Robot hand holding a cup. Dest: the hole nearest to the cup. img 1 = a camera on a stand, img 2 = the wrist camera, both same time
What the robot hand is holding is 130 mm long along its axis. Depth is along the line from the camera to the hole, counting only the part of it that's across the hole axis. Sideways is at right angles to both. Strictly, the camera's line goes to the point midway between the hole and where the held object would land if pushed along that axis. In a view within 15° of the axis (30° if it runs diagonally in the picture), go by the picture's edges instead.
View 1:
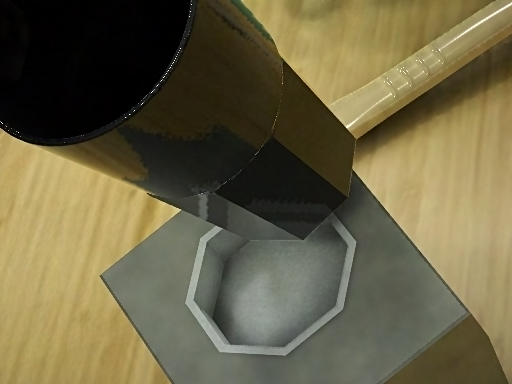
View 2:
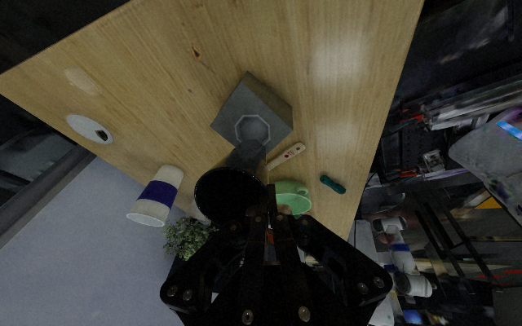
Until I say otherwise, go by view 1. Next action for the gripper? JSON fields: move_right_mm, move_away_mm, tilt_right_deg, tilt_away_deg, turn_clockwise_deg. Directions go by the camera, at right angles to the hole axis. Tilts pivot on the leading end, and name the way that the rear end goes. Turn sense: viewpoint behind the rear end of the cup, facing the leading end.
{"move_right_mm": -27.2, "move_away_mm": -20.4, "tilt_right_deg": 8, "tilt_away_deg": 3, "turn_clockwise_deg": 0}
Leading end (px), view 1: [288, 171]
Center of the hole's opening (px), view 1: [269, 272]
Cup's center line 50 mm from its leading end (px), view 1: [216, 119]
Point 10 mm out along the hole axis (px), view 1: [258, 260]
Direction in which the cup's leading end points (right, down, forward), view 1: [0.47, 0.32, 0.82]
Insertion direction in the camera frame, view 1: [0.39, 0.45, 0.80]
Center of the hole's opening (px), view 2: [252, 132]
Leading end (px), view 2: [251, 153]
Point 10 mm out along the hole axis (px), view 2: [251, 135]
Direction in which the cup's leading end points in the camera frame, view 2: [0.11, -0.43, 0.90]
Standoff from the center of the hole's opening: 9.2 mm
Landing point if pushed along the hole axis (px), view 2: [252, 150]
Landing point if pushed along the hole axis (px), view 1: [298, 183]
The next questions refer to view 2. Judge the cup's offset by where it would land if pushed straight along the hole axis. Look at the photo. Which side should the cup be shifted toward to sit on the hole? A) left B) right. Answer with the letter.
A
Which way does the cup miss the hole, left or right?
right
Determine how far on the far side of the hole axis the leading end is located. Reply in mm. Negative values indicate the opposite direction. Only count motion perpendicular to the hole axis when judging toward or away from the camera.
31.2
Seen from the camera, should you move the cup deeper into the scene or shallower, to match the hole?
Shallower
